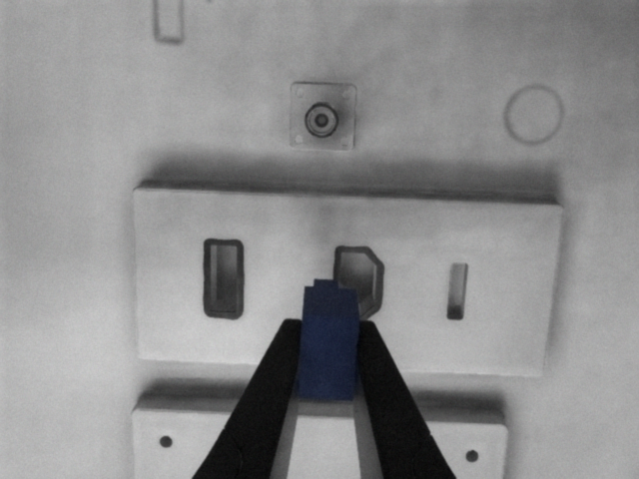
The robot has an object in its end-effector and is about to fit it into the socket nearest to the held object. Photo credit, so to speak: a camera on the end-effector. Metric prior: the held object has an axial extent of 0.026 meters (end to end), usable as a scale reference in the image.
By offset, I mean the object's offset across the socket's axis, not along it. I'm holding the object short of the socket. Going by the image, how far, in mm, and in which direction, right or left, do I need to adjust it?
8 mm, right
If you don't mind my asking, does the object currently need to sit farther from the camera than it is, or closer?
closer
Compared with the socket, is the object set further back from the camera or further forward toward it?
Further back
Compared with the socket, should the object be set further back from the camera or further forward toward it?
Further forward
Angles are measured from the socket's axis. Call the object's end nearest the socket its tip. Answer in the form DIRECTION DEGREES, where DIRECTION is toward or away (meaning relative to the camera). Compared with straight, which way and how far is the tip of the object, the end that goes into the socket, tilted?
toward 4.7
